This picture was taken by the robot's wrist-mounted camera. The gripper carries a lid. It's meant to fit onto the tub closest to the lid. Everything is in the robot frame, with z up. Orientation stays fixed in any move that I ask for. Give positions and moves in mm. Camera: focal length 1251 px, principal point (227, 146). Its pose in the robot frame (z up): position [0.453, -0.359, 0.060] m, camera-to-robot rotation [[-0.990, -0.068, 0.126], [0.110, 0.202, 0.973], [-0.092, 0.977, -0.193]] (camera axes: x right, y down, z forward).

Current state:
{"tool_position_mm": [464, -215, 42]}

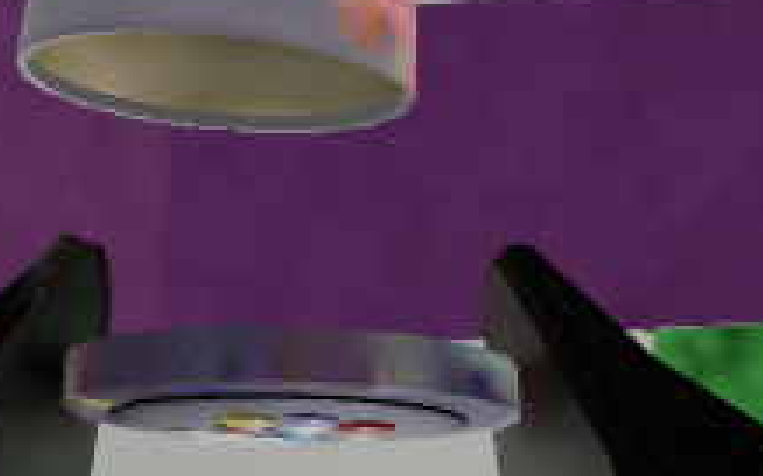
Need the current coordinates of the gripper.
[464, -215, 42]
